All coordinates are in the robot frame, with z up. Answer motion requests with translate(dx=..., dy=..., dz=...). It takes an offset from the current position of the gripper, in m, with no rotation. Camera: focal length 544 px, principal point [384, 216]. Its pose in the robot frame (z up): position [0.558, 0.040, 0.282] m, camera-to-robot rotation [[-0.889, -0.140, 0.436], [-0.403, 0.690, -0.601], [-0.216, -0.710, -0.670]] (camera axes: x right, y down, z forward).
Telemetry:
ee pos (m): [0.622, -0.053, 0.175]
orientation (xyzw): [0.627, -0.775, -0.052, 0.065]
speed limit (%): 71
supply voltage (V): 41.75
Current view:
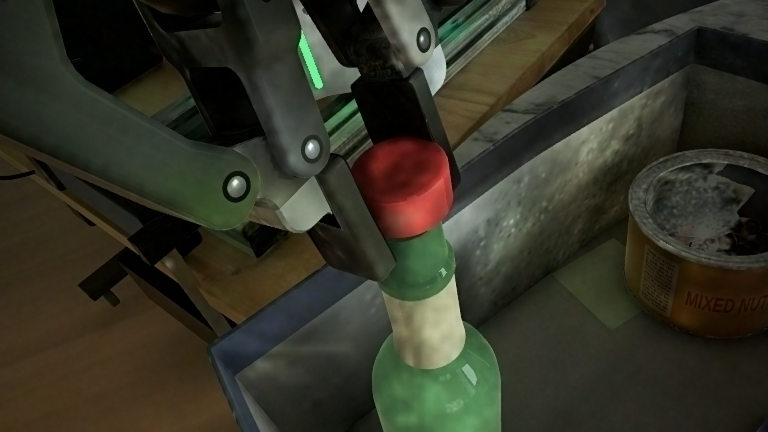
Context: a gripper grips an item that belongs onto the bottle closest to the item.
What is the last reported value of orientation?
[0.627, -0.775, -0.052, 0.065]

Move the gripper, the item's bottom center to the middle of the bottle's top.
translate(dx=0.002, dy=0.001, dz=-0.004)
